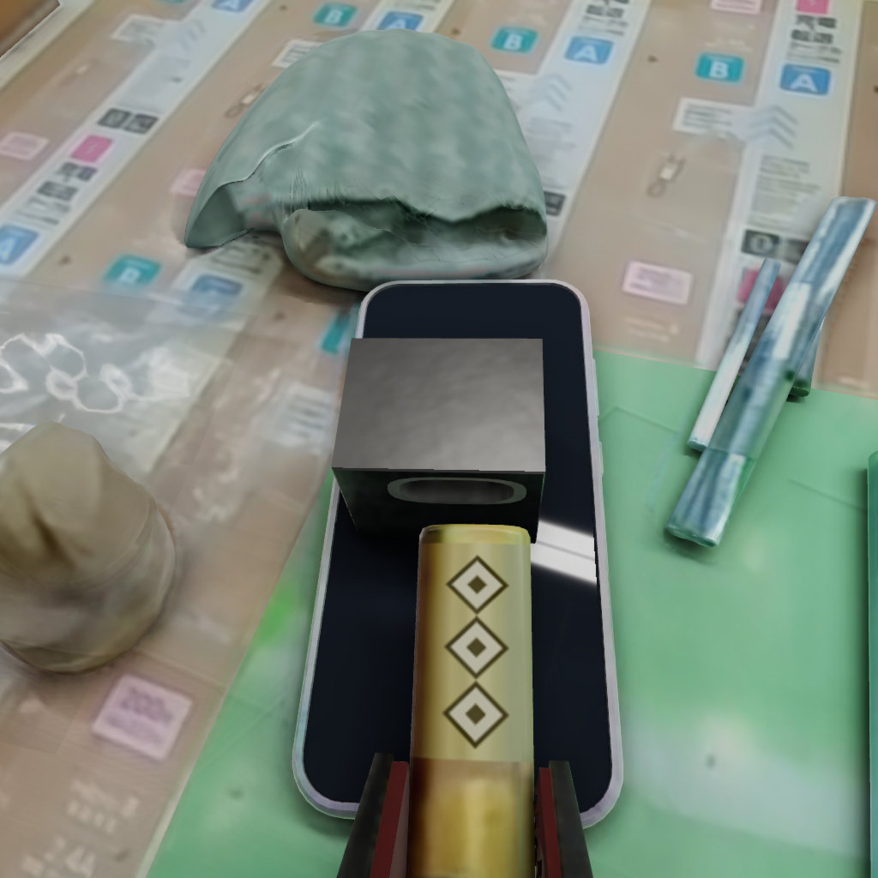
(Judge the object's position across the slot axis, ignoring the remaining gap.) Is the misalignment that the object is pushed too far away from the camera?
No
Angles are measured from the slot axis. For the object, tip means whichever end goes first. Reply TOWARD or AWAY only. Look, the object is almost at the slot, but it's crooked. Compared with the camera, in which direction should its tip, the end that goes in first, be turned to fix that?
AWAY
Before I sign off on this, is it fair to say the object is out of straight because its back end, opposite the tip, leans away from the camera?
Yes
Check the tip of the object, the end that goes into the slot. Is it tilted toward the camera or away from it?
Toward the camera
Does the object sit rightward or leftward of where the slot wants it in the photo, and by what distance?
Rightward, 4.5 mm
